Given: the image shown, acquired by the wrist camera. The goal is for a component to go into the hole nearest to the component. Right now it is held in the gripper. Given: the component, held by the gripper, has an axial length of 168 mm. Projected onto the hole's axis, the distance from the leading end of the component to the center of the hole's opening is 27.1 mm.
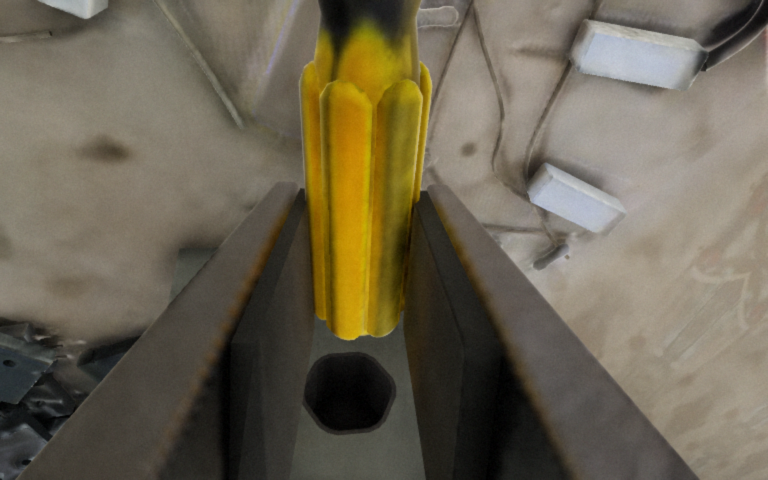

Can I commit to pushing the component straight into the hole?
Not yet. Tilt the component's back end 3° to the right, pivoting on its leading end. Then guide it straight in.
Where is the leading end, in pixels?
[359, 312]
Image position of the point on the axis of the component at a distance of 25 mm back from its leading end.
[362, 209]
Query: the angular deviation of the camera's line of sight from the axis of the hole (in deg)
33°
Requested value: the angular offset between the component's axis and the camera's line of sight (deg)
43°
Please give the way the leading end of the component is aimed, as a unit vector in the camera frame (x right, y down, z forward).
[-0.05, 0.78, 0.62]
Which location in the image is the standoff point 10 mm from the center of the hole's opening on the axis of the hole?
[351, 365]
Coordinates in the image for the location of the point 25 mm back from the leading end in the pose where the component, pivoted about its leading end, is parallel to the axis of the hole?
[371, 213]
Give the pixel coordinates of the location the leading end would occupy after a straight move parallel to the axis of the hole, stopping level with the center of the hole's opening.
[350, 389]
